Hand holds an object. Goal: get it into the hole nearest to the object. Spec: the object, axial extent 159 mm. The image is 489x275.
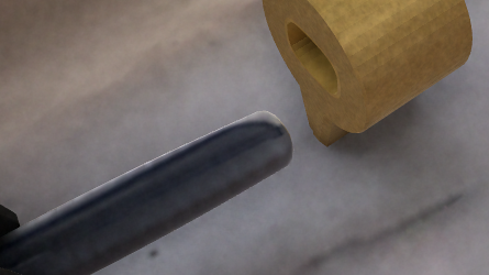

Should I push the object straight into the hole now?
Not yet. Swing the object's back end 5.0 degrees down in the image and 6.9 degrees towards the camera, pivoting on its leading end. Shift the object 9.8 mm up in the image and 3.5 mm away from the camera. Then guide it straight in.
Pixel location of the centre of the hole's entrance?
(312, 58)
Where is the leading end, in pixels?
(286, 131)
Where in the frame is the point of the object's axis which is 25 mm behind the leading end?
(171, 191)
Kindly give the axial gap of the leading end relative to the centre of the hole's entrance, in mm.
13.8
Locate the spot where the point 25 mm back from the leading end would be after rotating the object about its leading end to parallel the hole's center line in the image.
(177, 200)
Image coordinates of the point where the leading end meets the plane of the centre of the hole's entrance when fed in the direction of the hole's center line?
(342, 95)
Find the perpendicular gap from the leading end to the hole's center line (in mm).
10.5
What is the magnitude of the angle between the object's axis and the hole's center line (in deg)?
8.5
